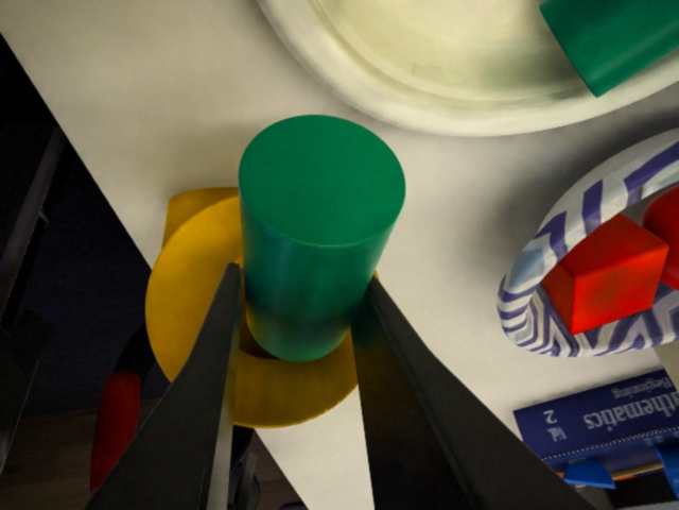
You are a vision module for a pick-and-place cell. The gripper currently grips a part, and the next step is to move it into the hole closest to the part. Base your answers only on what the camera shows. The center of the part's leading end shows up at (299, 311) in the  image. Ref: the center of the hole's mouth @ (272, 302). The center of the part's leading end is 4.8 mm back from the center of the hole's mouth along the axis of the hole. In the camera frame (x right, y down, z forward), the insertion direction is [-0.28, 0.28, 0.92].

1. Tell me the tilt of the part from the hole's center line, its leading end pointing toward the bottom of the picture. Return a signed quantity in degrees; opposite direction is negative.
+13
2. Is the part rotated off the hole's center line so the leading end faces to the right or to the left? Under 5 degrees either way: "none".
Right
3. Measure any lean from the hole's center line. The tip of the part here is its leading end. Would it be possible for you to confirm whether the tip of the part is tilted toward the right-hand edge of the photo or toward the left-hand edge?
It is tilted toward the right-hand edge.
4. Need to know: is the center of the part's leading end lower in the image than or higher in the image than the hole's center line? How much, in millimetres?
3.1 mm lower
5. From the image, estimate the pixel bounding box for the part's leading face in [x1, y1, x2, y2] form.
[246, 264, 350, 362]
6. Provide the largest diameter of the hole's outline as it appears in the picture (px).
112
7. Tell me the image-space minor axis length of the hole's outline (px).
110
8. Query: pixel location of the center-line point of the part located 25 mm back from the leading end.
(307, 268)
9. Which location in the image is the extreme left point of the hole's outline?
(215, 298)
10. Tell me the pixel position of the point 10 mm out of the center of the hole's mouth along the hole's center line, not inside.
(278, 294)
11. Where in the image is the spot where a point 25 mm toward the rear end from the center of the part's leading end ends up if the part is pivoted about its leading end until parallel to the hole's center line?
(320, 292)
